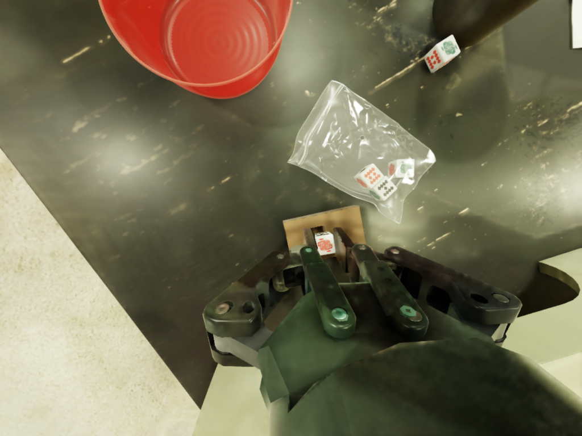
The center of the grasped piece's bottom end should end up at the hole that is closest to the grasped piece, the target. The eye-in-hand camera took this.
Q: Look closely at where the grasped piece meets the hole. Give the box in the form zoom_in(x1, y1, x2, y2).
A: zoom_in(280, 190, 380, 290)
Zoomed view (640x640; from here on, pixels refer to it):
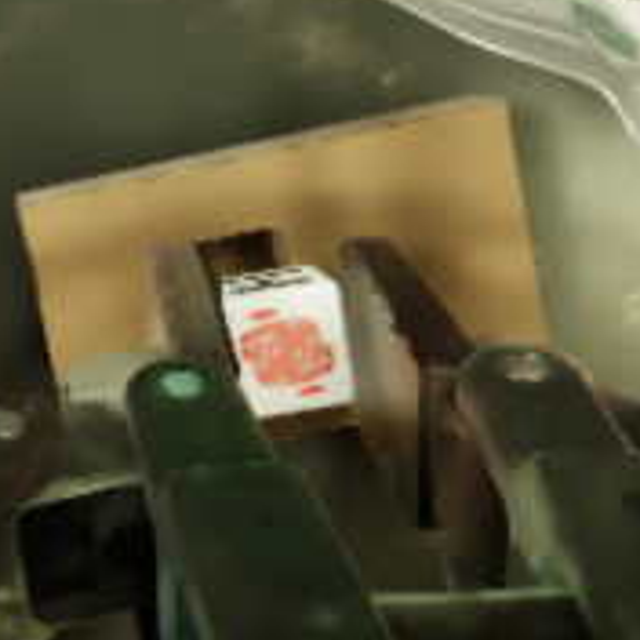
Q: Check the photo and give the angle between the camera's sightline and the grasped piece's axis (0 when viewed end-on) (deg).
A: 16°
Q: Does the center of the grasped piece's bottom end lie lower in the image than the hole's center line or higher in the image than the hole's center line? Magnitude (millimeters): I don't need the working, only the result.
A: lower, 4.0 mm
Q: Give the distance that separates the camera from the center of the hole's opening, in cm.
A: 18.0 cm
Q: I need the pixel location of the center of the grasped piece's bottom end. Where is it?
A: (265,327)
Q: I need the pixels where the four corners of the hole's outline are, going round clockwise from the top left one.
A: (157,251), (280,224), (304,345), (183,372)
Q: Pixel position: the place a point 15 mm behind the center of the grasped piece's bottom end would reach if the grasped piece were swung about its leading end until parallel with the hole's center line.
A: (288,354)
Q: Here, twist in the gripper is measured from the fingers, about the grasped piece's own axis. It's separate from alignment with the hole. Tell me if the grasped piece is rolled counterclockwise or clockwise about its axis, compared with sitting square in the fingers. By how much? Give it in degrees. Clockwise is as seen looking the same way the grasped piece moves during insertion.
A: counterclockwise, 8°
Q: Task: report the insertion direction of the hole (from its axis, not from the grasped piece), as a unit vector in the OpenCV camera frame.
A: [-0.04, -0.11, 0.99]
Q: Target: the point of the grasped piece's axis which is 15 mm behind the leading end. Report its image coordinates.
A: (287,351)
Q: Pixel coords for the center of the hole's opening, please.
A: (231,298)
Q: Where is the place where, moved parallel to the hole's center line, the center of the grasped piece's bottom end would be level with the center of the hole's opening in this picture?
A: (264,326)
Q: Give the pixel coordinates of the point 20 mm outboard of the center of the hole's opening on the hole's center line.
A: (258,331)
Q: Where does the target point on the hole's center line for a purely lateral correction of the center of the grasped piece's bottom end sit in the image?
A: (232,300)
